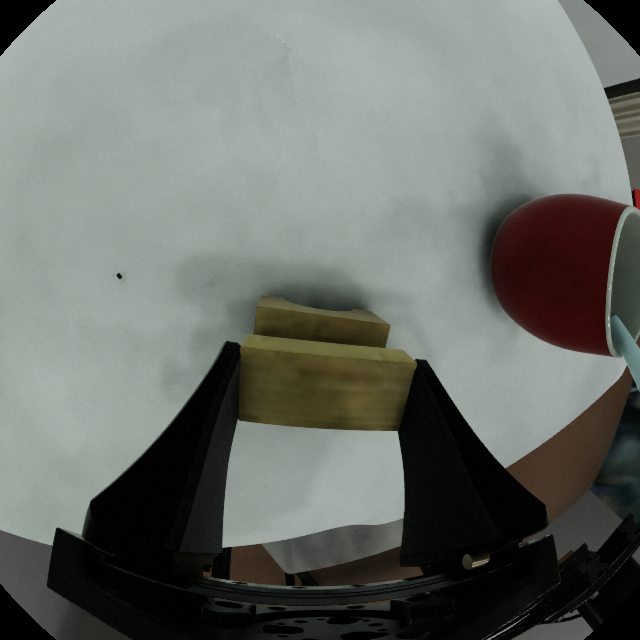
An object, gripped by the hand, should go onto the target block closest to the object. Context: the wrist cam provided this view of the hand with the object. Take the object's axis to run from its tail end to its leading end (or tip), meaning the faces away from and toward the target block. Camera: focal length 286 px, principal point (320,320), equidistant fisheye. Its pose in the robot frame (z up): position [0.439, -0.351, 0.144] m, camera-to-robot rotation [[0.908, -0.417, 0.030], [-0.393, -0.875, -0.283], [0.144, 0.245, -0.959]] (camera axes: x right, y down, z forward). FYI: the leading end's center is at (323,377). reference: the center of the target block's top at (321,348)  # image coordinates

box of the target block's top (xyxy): [248, 305, 392, 383]
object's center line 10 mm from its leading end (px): (325,389)
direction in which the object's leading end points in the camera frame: [-0.08, -0.24, 0.97]
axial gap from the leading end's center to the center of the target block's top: 16.8 mm
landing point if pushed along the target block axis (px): (317,360)
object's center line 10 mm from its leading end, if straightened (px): (327,389)

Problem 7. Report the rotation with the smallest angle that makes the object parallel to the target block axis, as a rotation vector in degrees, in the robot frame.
[2, 3, 0]

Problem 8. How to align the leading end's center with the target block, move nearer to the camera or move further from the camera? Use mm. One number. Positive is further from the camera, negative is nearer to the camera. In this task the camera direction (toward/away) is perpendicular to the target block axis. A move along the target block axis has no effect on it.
-5.0

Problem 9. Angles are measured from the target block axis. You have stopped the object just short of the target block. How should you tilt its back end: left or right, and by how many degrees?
Right, 3°

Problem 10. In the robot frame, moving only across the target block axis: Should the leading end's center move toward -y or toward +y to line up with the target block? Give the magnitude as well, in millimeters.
4.8 mm +y

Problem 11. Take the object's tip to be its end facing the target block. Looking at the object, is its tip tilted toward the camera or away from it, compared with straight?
away

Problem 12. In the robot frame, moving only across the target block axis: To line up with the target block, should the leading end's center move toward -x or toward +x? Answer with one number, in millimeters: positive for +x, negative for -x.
3.9

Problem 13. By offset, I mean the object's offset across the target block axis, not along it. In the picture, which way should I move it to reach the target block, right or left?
right

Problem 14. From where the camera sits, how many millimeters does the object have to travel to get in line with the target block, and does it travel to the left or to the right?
3.6 mm, to the right

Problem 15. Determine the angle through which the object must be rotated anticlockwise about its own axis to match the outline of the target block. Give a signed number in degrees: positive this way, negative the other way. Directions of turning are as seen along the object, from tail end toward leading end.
-3

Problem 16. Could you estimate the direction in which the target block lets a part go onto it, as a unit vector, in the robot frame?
[0.00, 0.00, -1.00]

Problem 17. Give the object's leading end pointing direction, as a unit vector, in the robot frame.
[0.06, -0.04, -1.00]
